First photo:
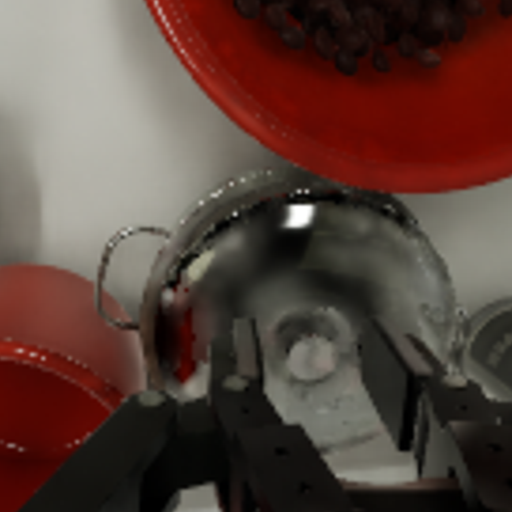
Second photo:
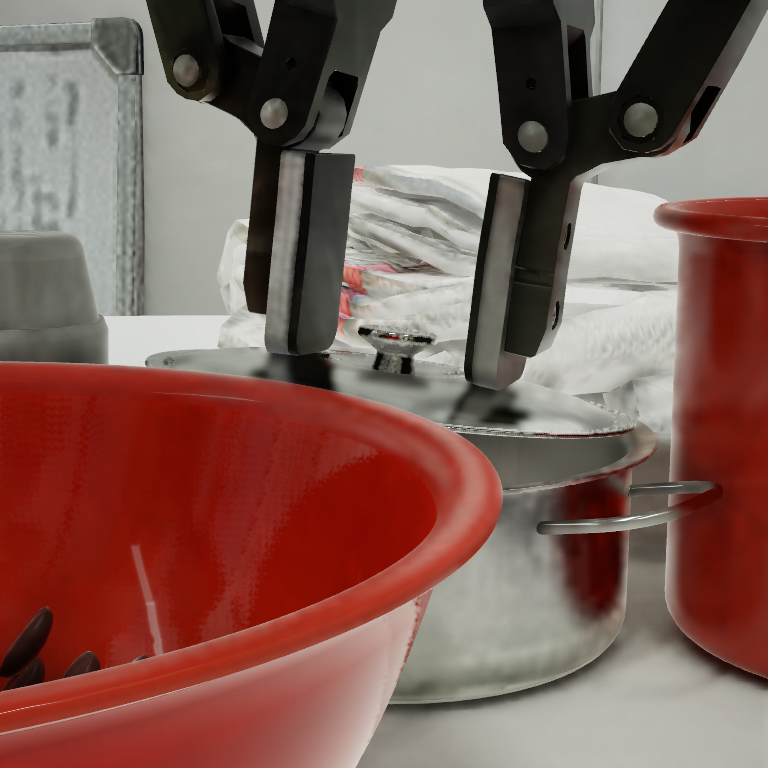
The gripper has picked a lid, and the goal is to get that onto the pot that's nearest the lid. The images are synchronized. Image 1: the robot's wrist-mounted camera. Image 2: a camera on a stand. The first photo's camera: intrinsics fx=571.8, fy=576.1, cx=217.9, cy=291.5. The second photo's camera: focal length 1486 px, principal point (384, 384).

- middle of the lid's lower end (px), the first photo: (305, 338)
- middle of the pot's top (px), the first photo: (295, 323)
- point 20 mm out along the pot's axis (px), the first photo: (313, 350)
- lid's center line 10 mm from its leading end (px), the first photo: (311, 355)
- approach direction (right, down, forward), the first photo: [-0.13, -0.33, 0.93]
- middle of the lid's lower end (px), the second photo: (390, 391)
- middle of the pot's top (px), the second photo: (394, 431)
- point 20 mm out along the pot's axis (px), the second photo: (394, 326)
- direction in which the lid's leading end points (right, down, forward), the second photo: [-0.13, 0.99, 0.11]
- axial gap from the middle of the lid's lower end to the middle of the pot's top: 7.2 mm
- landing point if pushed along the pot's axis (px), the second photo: (390, 428)
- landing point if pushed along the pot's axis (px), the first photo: (299, 329)
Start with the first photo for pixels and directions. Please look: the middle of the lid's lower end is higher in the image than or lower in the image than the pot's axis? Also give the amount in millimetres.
lower, 2.1 mm
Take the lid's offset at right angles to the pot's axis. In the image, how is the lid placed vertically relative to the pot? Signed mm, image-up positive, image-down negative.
-2.1 mm
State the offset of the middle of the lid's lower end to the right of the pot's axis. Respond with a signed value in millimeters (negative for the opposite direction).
1.5
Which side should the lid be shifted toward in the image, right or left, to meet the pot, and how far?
Left, 1.5 mm
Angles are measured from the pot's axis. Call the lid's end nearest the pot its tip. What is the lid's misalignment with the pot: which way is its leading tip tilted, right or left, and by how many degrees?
Right, 6 degrees
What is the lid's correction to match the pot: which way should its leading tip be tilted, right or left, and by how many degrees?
Left, 6 degrees
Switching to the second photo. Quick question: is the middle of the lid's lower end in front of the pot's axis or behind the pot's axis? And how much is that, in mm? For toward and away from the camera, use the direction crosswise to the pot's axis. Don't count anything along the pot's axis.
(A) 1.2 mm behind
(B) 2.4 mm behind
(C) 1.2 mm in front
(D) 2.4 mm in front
B
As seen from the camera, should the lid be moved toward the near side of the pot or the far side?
near
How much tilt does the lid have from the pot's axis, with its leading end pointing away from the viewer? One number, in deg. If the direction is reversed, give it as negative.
-4
